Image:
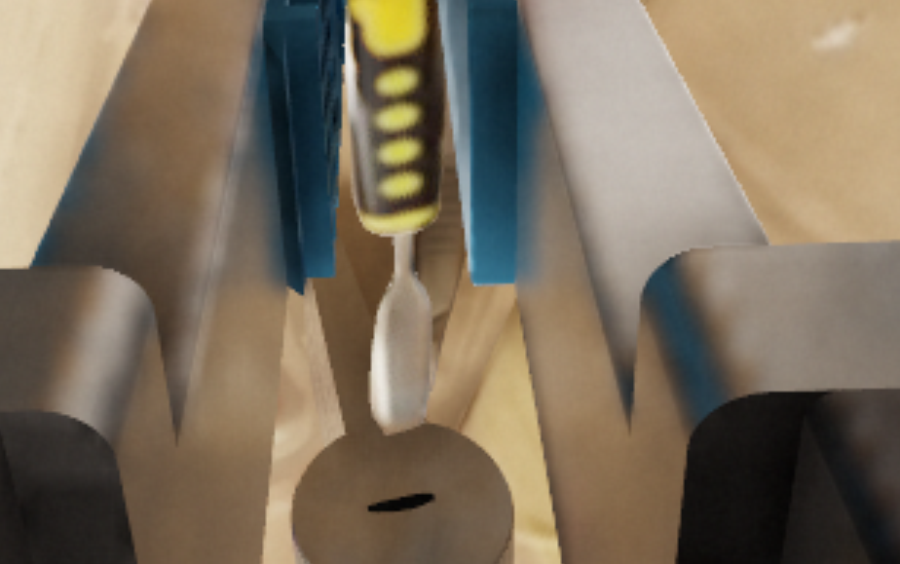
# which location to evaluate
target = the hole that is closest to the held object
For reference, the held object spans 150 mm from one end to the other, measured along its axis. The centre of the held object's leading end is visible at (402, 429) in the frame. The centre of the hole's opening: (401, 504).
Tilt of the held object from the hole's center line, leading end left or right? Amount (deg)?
0 deg
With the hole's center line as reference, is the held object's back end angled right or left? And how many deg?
0 deg
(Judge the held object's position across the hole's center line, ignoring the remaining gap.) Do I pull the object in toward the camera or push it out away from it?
Pull it in toward the camera, 5.1 mm.
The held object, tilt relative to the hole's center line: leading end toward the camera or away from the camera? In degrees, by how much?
3 deg away
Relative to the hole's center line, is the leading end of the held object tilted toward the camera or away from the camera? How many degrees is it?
3 deg away
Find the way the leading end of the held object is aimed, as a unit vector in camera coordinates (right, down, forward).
[0.04, 0.88, 0.47]
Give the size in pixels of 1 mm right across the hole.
7.6
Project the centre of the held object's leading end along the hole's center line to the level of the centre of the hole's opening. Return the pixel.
(404, 472)
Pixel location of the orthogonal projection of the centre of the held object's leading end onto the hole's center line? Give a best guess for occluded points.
(399, 460)
